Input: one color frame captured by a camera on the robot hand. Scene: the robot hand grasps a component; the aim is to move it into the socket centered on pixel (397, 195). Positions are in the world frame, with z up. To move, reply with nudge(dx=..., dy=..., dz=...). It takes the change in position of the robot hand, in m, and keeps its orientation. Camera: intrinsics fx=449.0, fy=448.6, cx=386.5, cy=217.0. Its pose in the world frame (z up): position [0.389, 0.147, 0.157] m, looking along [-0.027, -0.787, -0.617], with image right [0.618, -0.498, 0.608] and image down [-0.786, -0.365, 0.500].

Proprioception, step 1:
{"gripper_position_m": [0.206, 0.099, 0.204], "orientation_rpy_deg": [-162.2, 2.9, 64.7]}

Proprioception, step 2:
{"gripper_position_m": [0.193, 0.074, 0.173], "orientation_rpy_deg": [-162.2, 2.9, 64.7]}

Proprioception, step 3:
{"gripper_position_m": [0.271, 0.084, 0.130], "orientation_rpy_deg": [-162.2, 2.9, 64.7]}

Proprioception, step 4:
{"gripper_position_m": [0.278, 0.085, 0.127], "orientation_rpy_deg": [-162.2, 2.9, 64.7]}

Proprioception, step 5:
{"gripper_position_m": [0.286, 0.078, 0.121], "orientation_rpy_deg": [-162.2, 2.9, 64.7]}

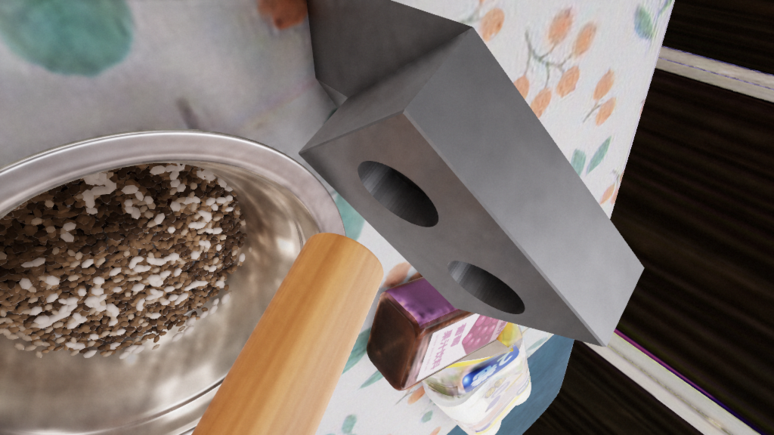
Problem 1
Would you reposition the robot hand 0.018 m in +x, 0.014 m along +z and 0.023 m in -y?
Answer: nudge(dx=0.018, dy=-0.023, dz=0.014)
